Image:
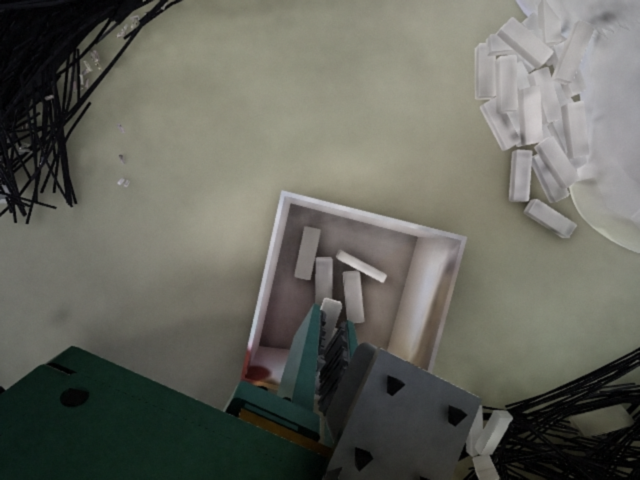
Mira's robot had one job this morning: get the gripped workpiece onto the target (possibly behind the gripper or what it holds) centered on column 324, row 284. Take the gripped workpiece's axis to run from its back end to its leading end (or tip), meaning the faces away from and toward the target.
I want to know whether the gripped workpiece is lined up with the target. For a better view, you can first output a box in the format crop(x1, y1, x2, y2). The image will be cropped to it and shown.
crop(250, 190, 470, 410)
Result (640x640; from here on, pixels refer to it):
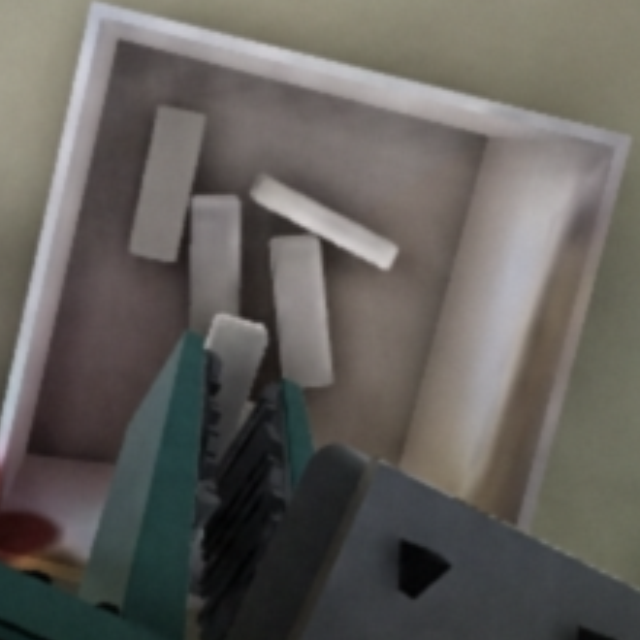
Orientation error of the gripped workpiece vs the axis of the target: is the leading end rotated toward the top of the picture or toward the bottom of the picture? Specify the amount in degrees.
Up, 10°
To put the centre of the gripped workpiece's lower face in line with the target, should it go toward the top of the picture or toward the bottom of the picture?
Up
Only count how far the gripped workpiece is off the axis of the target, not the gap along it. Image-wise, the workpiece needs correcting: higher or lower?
Higher
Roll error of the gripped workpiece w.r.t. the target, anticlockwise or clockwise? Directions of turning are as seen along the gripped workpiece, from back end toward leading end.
Clockwise
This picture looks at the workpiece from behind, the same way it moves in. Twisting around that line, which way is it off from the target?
Clockwise.
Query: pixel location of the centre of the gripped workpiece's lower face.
(217, 390)
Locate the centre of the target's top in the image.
(215, 273)
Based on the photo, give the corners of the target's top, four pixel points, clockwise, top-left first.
(191, 197), (241, 198), (240, 349), (190, 349)
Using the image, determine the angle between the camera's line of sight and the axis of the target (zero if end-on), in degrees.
11°
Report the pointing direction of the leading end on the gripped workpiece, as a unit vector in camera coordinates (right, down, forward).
[-0.03, -0.21, 0.98]
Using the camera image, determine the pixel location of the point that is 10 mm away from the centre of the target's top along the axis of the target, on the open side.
(217, 283)
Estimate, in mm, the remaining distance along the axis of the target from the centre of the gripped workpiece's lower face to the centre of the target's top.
Can't tell exactly when looking along the axis: probably 0 to 15 mm. A side view would settle it.
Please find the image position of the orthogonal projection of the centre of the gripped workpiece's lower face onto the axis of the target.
(218, 285)
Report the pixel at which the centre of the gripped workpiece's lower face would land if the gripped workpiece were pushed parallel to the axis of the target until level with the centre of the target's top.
(214, 371)
